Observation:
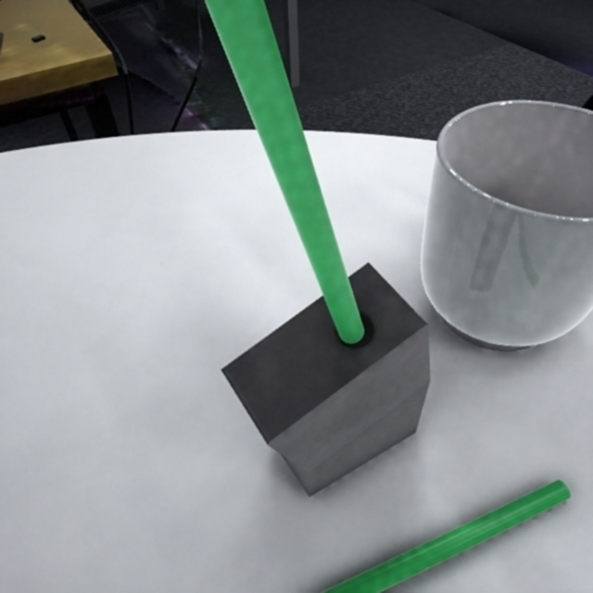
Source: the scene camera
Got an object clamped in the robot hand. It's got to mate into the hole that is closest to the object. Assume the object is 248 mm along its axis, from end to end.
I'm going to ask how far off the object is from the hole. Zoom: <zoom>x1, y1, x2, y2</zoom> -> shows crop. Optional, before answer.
<zoom>310, 280, 410, 380</zoom>
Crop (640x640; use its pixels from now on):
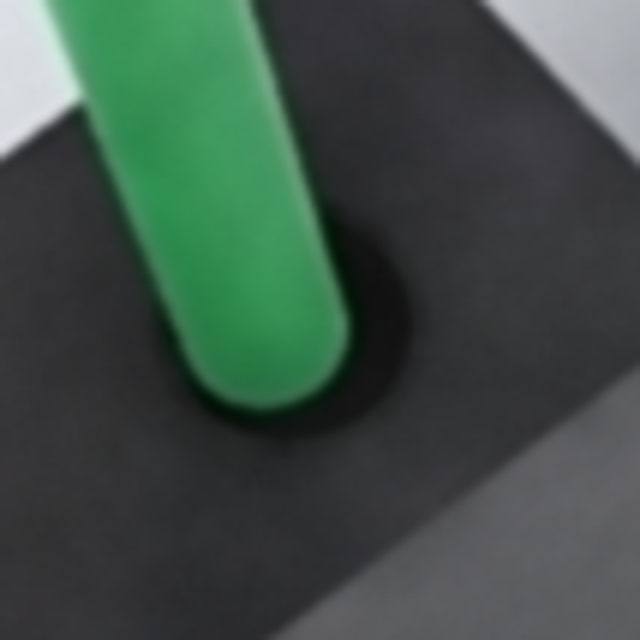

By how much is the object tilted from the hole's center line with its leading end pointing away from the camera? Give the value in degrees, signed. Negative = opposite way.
-3

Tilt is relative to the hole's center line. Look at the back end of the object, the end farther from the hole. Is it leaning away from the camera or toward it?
Away

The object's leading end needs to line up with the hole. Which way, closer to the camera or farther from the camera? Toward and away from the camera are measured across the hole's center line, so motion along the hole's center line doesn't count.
Farther

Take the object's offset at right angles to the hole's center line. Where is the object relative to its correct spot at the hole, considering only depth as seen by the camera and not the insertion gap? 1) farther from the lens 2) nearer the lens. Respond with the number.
2
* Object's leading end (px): (265, 332)
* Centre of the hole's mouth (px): (288, 324)
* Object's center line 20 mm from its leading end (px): (191, 122)
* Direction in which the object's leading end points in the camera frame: [0.24, 0.50, 0.83]
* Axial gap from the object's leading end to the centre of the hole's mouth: 3.0 mm
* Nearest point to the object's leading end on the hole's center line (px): (279, 299)
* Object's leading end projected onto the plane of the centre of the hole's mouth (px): (274, 356)
